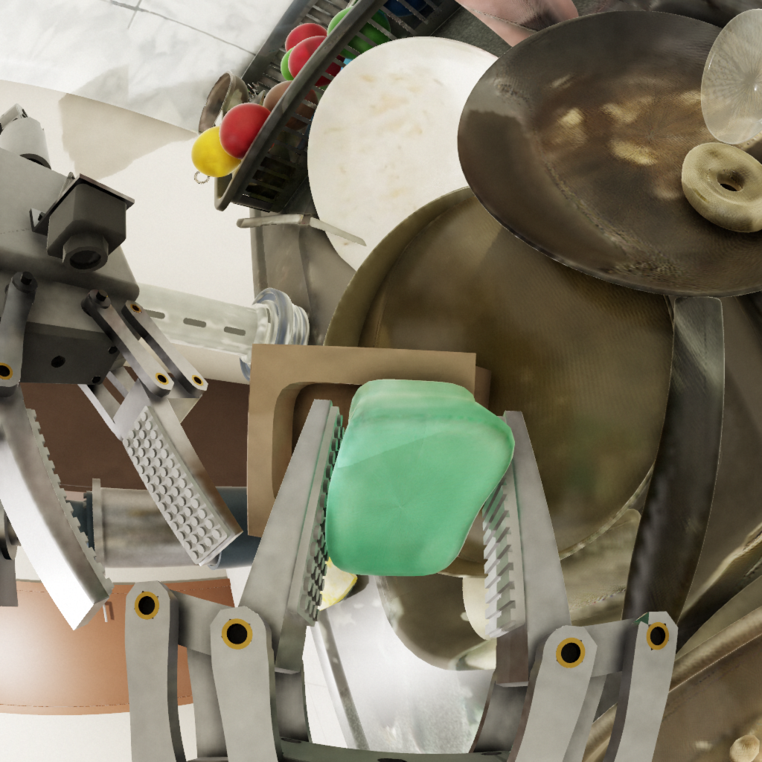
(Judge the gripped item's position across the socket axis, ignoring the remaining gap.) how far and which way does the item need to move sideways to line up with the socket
27 mm left
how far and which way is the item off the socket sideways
27 mm right
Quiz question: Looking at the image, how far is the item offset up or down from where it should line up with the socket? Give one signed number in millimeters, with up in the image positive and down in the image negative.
+1 mm
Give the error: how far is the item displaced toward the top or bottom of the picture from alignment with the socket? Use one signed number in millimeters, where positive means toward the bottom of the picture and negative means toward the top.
-1 mm
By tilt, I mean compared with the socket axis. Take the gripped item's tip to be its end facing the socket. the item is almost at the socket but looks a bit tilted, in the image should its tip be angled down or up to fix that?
its tip should be angled down.
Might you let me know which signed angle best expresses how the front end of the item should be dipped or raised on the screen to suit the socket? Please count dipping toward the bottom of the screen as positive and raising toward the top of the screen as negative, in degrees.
+7°
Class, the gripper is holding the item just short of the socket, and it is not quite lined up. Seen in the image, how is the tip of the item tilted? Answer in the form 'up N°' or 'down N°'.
up 7°
